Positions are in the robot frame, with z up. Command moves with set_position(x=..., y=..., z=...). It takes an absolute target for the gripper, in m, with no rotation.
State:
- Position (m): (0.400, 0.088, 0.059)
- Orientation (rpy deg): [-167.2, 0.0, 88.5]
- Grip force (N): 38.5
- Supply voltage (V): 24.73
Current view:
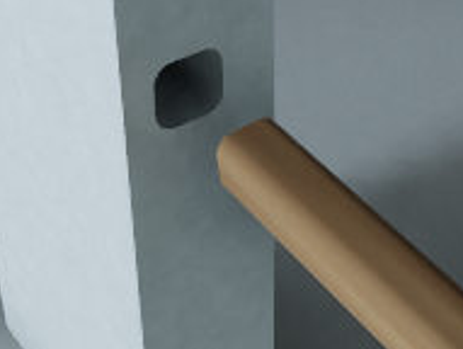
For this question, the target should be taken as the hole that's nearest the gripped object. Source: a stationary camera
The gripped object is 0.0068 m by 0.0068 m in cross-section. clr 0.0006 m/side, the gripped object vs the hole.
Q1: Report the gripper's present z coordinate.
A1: 0.059
